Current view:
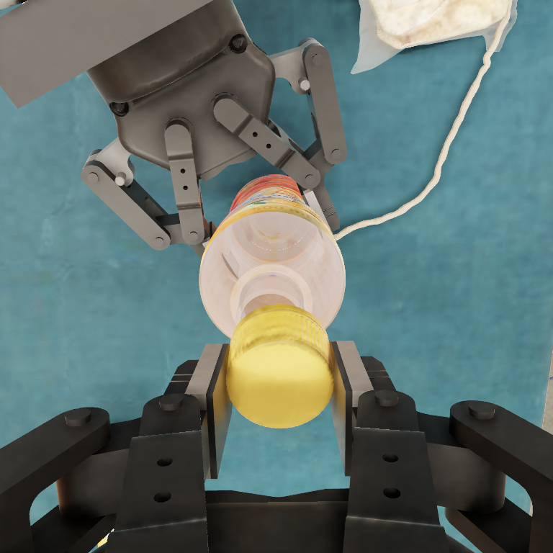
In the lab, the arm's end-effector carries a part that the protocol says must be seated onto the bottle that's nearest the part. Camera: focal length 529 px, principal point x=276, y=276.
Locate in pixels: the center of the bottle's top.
x=270, y=322
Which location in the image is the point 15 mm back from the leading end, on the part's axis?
x=280, y=375
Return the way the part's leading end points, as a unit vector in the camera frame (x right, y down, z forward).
[0.00, -0.38, 0.93]
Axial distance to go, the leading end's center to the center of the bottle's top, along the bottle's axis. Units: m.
0.027 m
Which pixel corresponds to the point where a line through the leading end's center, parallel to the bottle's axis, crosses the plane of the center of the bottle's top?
x=280, y=318
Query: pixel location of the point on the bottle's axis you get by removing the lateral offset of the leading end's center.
x=268, y=354
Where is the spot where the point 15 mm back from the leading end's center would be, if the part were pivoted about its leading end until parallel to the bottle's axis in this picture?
x=279, y=371
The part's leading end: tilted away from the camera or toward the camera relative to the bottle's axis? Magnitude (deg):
Toward, 6°
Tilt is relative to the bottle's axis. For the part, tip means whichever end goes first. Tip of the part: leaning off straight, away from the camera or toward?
Toward
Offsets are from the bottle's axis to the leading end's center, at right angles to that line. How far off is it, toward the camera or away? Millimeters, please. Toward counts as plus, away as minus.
+2 mm
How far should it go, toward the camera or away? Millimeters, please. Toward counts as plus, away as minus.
-2 mm
